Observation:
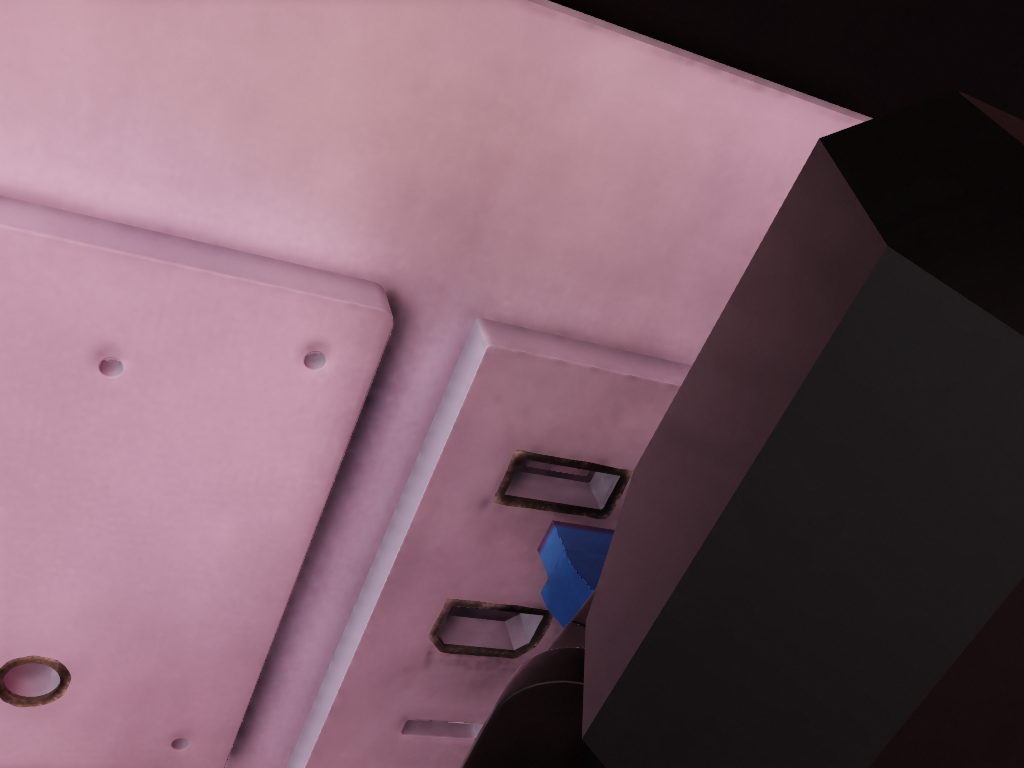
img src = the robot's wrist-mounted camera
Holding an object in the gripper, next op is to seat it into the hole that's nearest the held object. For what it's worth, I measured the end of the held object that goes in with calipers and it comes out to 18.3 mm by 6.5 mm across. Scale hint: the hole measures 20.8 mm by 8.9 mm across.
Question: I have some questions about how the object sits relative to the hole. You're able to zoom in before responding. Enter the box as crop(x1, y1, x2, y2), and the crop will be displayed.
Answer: crop(470, 410, 730, 670)
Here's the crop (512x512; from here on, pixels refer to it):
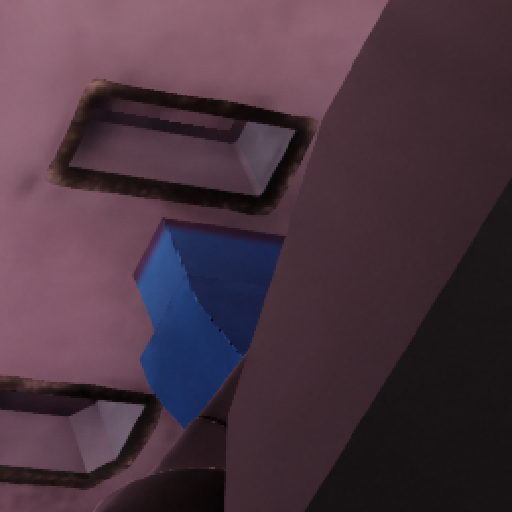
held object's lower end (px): [242, 260]
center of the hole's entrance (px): [184, 150]
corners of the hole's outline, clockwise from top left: [101, 95], [301, 129], [263, 202], [65, 171]
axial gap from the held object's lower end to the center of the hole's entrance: 17.4 mm
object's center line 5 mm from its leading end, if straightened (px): [260, 301]
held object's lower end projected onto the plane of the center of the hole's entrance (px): [184, 133]

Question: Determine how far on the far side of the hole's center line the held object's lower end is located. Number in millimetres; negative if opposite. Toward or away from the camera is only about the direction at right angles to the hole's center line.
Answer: -2.0

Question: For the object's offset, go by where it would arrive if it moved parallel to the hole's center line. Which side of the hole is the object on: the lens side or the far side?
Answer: the lens side
